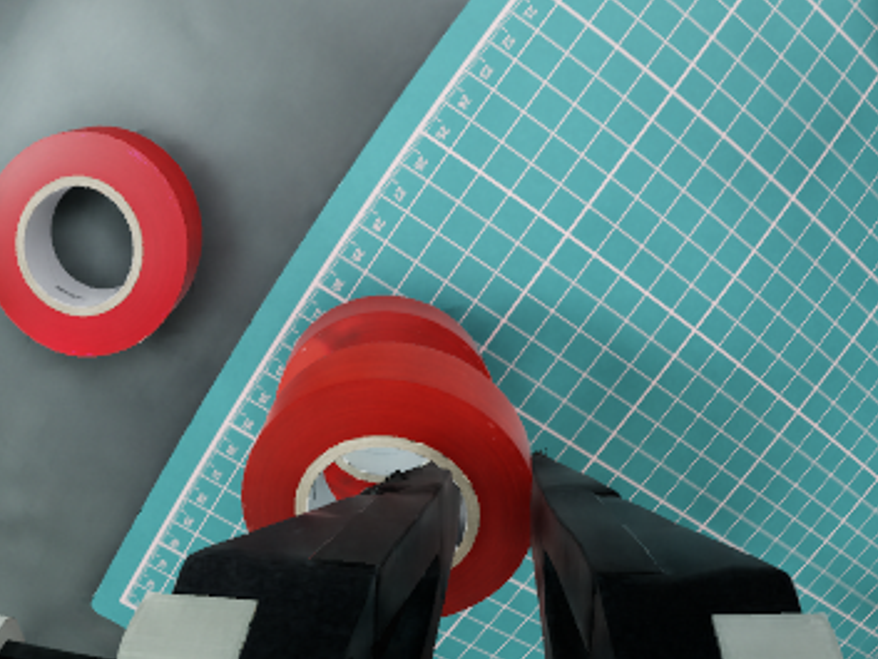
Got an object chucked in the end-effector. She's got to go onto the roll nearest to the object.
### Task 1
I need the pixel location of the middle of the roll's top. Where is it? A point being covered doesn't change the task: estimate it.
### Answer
[385, 422]

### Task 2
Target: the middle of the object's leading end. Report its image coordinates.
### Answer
[395, 467]

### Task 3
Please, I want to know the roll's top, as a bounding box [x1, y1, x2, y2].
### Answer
[274, 313, 499, 519]

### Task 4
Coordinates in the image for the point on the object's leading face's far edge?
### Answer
[401, 573]

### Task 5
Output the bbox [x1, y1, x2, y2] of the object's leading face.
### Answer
[262, 339, 531, 573]

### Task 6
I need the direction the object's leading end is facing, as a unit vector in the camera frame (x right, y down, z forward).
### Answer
[0.00, -0.42, 0.91]

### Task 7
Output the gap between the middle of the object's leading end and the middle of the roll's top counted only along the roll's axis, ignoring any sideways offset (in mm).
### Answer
37.7 mm

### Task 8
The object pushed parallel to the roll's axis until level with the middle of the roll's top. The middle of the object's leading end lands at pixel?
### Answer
[391, 400]

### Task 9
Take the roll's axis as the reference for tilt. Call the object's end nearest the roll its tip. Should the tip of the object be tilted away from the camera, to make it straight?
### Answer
Yes

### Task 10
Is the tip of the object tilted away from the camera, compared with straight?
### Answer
No

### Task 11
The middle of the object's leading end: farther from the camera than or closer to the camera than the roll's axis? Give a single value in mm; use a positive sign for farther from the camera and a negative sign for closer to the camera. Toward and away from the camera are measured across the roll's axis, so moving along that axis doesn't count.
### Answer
-6.5

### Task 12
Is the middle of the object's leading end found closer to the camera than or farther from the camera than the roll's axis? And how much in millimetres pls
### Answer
Closer, 6.5 mm
